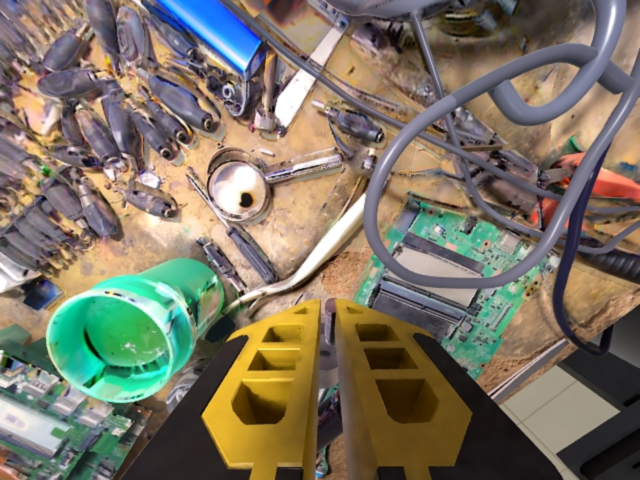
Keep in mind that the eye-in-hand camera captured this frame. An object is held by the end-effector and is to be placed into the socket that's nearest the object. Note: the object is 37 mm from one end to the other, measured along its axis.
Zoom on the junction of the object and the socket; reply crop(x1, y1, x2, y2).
crop(280, 300, 380, 400)
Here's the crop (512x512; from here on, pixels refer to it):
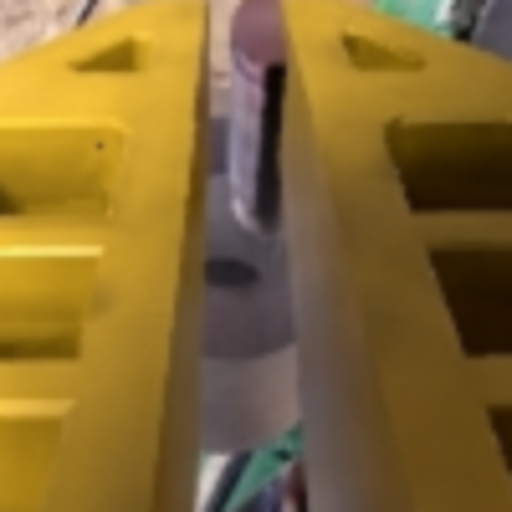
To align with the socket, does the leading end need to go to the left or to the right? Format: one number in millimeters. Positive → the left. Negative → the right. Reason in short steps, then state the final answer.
Leading end at (262, 228), socket at (228, 228)
Gap along the axis ≈ 6.8 mm
Pushed straight in, it lands at (259, 257)
Its miss has a component of 33.3 px to the right
Scale that way ≈ 9.66 px/mm
Offset = 33.3 / 9.66 = 3.4 mm
So: +3.4
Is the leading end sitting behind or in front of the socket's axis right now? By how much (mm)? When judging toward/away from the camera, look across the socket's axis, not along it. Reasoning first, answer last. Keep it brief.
Leading end at (262, 228), socket at (228, 228)
Gap along the axis ≈ 6.8 mm
Pushed straight in, it lands at (259, 257)
Its miss has a component of 24.7 px toward the viewer
Scale that way ≈ 9.84 px/mm
Offset = 24.7 / 9.84 = 2.5 mm
So: in front, 2.5 mm
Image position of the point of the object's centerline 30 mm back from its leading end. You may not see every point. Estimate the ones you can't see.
(271, 70)
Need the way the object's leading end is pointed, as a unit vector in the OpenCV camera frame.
[0.01, 0.74, 0.67]
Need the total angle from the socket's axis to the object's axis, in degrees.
1°
